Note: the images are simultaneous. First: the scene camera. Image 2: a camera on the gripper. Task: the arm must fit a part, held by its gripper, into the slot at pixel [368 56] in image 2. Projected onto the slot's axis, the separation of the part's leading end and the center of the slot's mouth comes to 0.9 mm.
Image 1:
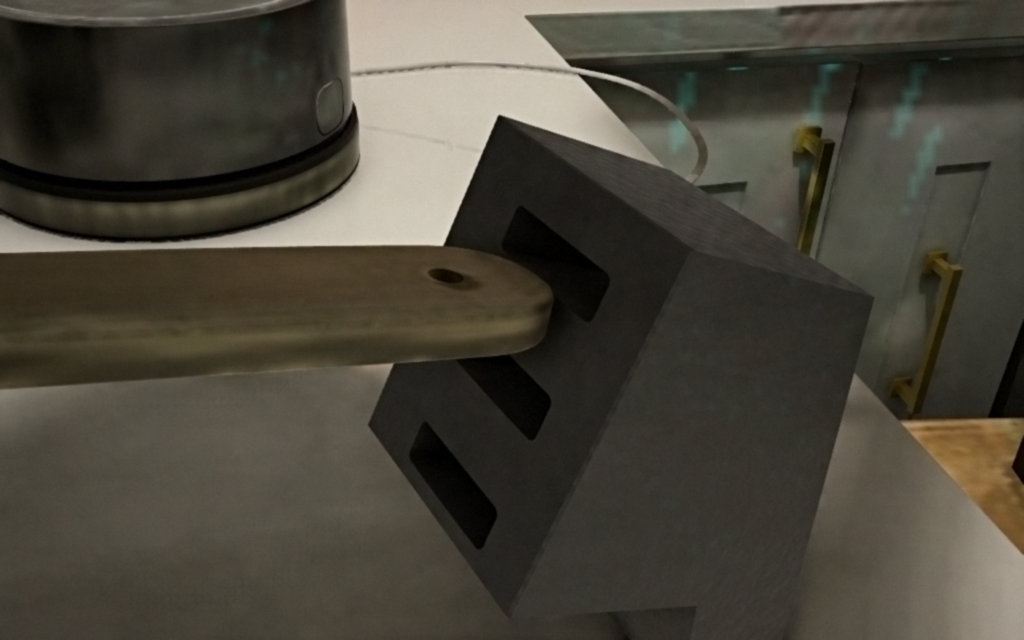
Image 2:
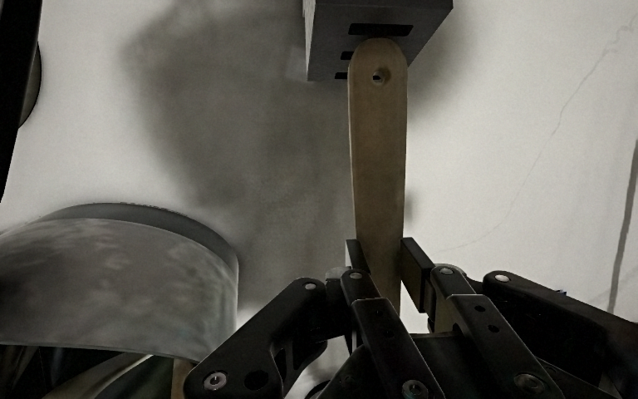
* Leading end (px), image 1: (533, 294)
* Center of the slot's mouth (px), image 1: (499, 376)
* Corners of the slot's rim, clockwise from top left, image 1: (469, 314), (553, 400), (532, 444), (451, 356)
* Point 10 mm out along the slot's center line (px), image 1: (454, 371)
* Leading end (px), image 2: (376, 40)
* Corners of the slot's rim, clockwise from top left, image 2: (342, 51), (397, 52), (392, 61), (339, 60)
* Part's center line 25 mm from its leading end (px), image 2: (377, 92)
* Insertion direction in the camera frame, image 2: [-0.03, -1.00, 0.07]
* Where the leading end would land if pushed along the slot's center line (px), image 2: (376, 38)
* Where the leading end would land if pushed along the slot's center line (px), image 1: (537, 295)

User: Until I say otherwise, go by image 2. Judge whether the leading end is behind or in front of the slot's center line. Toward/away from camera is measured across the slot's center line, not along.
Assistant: In front

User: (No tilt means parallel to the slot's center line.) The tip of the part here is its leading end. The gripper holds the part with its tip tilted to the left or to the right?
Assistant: The tip is tilted to the right.

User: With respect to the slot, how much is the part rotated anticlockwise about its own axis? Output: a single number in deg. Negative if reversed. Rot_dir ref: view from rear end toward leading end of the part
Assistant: 4

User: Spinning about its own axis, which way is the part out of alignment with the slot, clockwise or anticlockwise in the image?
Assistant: It's out anticlockwise.

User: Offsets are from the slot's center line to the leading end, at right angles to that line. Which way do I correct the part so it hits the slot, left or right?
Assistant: left

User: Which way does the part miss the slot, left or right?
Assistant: right

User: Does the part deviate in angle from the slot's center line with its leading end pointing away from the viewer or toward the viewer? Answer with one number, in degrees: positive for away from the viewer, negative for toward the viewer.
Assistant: -11

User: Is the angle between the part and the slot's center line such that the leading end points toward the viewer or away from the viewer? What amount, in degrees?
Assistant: Toward, 11 deg
